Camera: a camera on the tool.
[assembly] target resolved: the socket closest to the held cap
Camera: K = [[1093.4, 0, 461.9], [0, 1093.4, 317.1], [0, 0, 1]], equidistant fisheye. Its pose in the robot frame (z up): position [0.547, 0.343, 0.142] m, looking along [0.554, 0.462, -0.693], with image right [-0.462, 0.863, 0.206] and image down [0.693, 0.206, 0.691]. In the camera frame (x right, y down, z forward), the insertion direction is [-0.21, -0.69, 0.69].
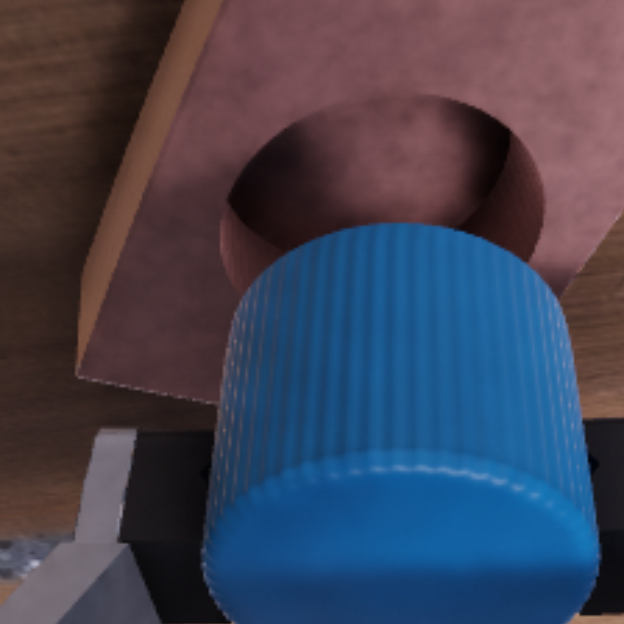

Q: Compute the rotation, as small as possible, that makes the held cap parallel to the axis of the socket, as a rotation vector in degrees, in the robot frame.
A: [-9, -3, 0]
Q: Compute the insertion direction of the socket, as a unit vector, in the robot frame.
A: [0.00, 0.00, -1.00]
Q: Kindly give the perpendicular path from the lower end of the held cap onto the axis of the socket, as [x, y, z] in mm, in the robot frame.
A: [0.9, 3.1, 0.0]
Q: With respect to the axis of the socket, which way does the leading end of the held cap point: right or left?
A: Right
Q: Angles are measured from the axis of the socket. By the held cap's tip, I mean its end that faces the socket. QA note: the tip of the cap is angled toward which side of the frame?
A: Right
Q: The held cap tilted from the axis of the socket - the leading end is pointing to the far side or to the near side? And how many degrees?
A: Far side, 3°
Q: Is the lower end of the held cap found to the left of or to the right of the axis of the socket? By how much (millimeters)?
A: Left, 2.0 mm
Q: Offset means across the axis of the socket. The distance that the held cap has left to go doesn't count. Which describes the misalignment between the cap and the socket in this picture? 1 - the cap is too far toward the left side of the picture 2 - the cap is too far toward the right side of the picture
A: 1
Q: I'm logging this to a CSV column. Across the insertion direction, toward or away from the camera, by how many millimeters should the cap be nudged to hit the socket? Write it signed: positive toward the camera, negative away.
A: -2.6
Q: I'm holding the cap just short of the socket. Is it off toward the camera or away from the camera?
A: It's off toward the camera.
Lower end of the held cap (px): (399, 357)
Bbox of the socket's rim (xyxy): [220, 92, 544, 348]
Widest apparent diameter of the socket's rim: 328 px
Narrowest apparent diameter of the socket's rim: 249 px
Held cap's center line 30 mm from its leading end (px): (401, 561)
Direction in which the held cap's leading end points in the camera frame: [-0.05, -0.68, 0.73]
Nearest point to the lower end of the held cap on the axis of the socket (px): (418, 367)
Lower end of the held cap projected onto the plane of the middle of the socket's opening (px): (367, 222)
